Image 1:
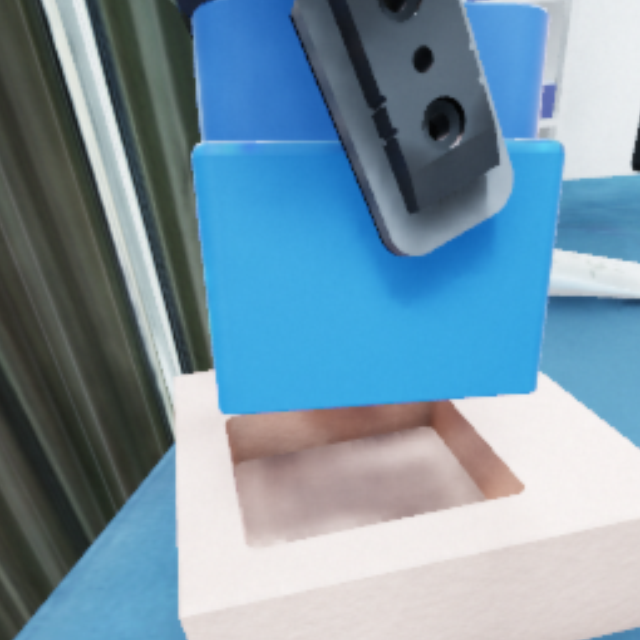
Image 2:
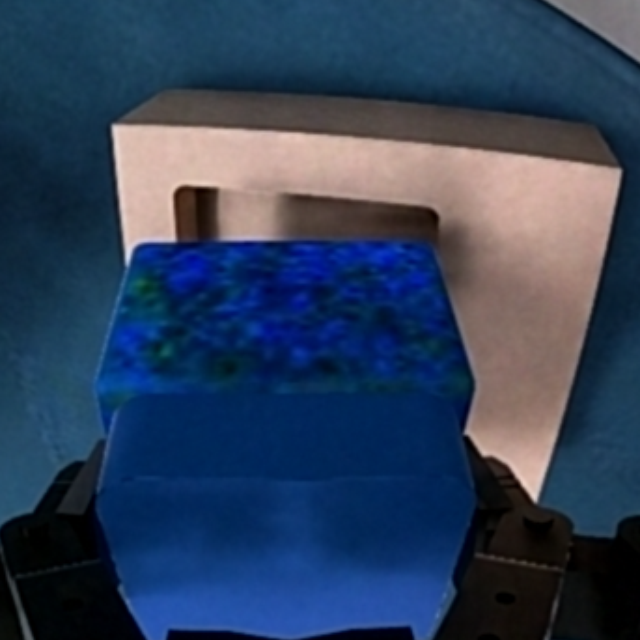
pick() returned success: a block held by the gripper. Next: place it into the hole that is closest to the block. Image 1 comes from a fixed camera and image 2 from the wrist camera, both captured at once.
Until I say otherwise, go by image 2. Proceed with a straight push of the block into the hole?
Not yet. Tilt the block's tail end 14.5° left and 2.4° towards the camera, pivoting on its leading end. Then push it straight in.

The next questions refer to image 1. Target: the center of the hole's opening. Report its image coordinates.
(355,449)

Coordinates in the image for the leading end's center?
(351,377)

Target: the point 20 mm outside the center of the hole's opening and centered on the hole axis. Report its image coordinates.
(349,377)

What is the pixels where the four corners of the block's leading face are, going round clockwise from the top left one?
(215,366), (433,353), (543,393), (219,416)

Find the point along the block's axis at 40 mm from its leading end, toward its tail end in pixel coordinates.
(349,184)

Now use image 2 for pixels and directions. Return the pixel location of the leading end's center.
(283,357)

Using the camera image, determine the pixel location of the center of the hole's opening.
(300,312)

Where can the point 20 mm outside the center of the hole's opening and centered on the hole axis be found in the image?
(283,356)

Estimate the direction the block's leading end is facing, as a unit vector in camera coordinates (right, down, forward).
[-0.01, -0.63, 0.77]

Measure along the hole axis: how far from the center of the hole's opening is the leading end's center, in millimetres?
20 mm

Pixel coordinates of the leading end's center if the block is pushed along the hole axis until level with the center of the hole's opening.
(300,313)

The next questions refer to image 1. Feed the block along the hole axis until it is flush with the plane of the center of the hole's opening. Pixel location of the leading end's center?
(356,449)

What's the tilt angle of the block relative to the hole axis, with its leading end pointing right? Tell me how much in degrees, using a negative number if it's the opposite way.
-3.7

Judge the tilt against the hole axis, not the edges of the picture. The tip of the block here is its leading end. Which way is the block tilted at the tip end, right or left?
Left

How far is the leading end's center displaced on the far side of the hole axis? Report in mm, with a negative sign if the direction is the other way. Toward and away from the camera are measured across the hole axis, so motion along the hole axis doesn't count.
0
